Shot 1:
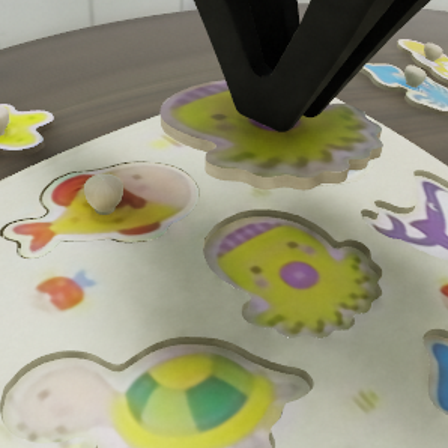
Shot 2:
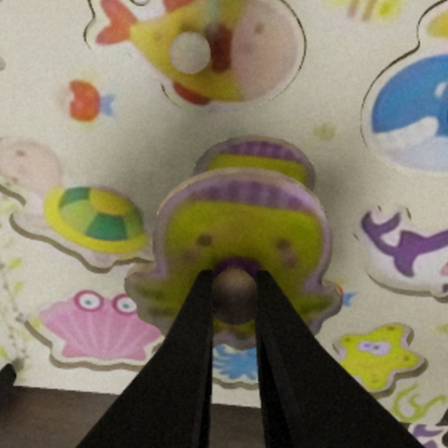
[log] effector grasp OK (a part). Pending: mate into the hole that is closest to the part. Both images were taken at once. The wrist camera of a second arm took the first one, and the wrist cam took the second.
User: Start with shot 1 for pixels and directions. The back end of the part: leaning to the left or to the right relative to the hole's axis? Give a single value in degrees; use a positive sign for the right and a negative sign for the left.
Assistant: -4

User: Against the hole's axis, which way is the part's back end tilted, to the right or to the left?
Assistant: Left

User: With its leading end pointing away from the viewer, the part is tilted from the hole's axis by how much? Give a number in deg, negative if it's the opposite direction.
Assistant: -1

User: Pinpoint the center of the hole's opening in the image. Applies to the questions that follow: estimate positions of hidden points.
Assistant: (297, 267)

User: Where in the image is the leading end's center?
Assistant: (272, 132)

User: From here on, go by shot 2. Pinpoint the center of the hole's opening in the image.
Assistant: (250, 207)

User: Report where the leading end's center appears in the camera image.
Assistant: (236, 267)

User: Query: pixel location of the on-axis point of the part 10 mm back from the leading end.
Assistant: (238, 293)

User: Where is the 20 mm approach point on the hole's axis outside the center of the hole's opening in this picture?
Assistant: (255, 240)

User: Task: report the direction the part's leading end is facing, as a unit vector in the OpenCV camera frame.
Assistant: [0.02, -0.33, 0.94]

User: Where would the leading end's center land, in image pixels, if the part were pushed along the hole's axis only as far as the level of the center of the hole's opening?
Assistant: (228, 177)

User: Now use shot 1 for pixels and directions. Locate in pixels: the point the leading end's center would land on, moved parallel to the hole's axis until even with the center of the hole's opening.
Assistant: (247, 258)
